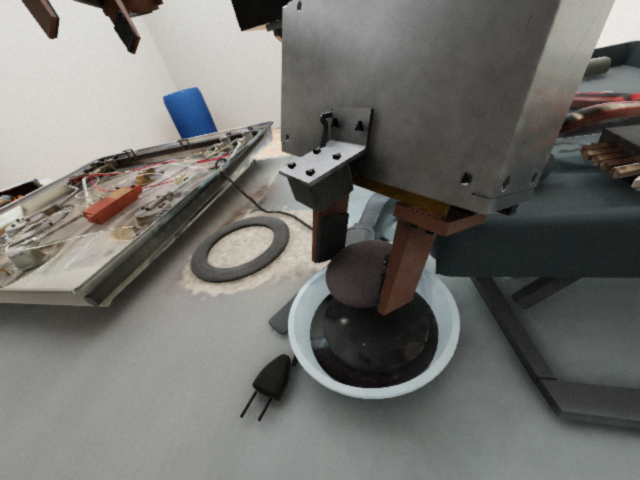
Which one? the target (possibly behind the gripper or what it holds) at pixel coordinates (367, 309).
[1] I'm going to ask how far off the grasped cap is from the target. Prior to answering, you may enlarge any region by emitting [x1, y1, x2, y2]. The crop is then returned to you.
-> [200, 200, 480, 480]
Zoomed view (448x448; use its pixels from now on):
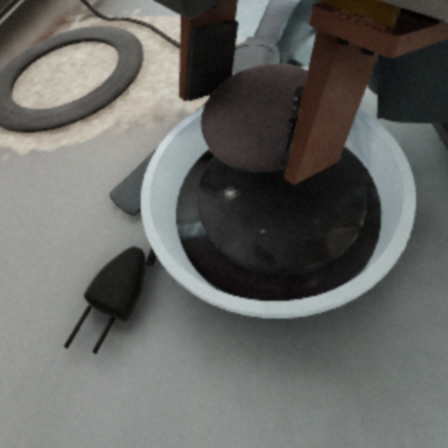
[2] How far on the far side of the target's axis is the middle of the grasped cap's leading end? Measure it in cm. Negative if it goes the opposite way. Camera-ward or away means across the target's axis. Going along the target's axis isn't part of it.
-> 2.0
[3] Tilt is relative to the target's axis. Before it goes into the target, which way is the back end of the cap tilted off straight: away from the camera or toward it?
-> The back end is tilted 6° toward the camera.
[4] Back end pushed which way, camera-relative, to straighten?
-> Away from the camera.
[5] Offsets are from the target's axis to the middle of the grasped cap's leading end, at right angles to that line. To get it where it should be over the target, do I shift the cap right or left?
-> left
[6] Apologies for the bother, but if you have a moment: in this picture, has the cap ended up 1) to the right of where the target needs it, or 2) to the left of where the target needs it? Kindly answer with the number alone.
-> 1
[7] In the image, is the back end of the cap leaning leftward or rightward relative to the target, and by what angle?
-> Leftward, 6°
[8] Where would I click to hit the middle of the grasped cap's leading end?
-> (265, 116)
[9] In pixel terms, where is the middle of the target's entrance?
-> (268, 174)
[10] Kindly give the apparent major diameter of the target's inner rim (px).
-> 253 px
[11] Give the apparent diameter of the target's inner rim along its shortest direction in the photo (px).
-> 207 px
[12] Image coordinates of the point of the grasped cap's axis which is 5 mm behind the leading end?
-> (263, 109)
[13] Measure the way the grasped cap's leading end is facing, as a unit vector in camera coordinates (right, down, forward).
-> [0.31, 0.70, 0.64]
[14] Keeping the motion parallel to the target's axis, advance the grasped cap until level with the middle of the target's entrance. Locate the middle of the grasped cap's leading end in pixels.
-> (269, 138)
